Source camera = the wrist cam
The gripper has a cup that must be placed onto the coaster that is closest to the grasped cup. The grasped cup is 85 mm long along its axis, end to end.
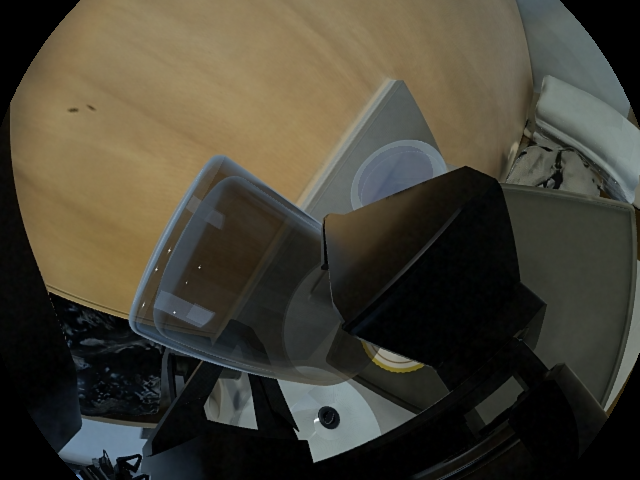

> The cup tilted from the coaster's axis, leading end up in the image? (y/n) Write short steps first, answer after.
Leading end at [327, 315]
50 mm back along its center line: [244, 278]
If it were straight, that would be at [242, 298]
The difference has a component of 20.3 px up in the image
At about 2.61 px/mm, that's 20.3 / 2.61 = 7.8 mm
Its rear end leans asin(7.8 / 50) = 9° that way, so its leading end points down in the image
Answer: No

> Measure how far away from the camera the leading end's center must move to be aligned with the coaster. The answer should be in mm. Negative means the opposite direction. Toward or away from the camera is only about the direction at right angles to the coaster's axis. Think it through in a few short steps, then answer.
Leading end at [327, 315], coaster at [400, 325]
Gap along the axis ≈ 92.8 mm
Pushed straight on, it lands at [396, 324]
Its miss has a component of 4.5 px away from the camera
Scale that way ≈ 1.1 px/mm
Offset = 4.5 / 1.1 = 4.1 mm
Answer: -4.1

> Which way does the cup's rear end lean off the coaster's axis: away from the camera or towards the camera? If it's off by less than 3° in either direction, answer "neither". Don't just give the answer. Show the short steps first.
Leading end at [327, 315]
50 mm back along its center line: [244, 278]
If it were straight, that would be at [242, 298]
The difference has a component of 5.0 px away from the camera
At about 1.3 px/mm, that's 5.0 / 1.3 = 3.8 mm
Its rear end leans asin(3.8 / 50) = 4° that way, so its leading end points towards the camera
Answer: Away

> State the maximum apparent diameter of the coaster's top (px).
95 px

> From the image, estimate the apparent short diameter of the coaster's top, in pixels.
86 px

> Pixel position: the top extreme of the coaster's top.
[405, 278]

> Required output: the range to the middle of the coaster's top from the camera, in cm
20.1 cm

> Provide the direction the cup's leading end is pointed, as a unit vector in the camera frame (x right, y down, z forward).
[0.66, 0.48, 0.57]

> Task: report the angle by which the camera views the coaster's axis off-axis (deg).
21°

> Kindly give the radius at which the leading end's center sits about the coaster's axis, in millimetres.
4.1 mm
